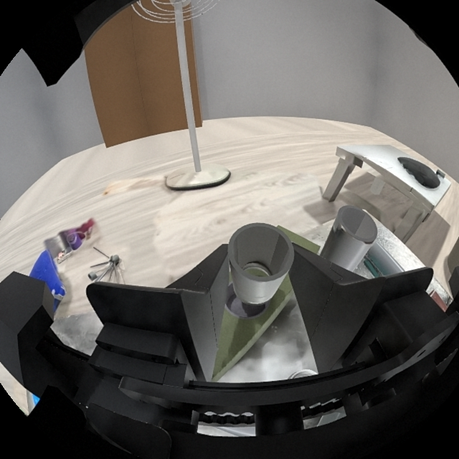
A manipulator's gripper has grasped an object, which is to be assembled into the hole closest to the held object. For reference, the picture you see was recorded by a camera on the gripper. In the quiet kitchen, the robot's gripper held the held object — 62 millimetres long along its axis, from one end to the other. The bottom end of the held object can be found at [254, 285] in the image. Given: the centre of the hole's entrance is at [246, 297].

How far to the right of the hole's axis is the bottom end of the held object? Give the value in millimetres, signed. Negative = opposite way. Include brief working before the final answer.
Bottom at [254, 285], hole at [246, 297]
Gap along the axis ≈ 7.7 mm
Pushed straight in, it lands at [253, 290]
Its miss has a component of 7.5 px to the right
Scale that way ≈ 1.22 px/mm
Offset = 7.5 / 1.22 = 6.1 mm
Answer: 6.1
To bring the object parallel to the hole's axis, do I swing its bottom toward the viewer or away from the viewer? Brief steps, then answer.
Bottom at [254, 285]
50 mm back along its center line: [259, 259]
If it were straight, that would be at [257, 242]
The difference has a component of 15.4 px toward the viewer
At about 1.32 px/mm, that's 15.4 / 1.32 = 11.7 mm
Its top leans asin(11.7 / 50) = 14° that way, so its bottom points away from the viewer
Answer: Toward
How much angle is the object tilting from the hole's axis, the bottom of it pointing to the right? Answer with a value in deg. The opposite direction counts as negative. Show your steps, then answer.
Bottom at [254, 285]
50 mm back along its center line: [259, 259]
If it were straight, that would be at [257, 242]
The difference has a component of 2.0 px to the right
At about 1.73 px/mm, that's 2.0 / 1.73 = 1.2 mm
Its top leans asin(1.2 / 50) = 1° that way, so its bottom points to the left
Answer: -1
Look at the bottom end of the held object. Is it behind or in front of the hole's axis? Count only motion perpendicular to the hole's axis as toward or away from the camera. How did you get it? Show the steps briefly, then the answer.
Bottom at [254, 285], hole at [246, 297]
Gap along the axis ≈ 7.7 mm
Pushed straight in, it lands at [253, 290]
Its miss has a component of 7.5 px away from the viewer
Scale that way ≈ 1.06 px/mm
Offset = 7.5 / 1.06 = 7.1 mm
Answer: Behind
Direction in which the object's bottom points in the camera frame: [0.06, 0.55, 0.83]
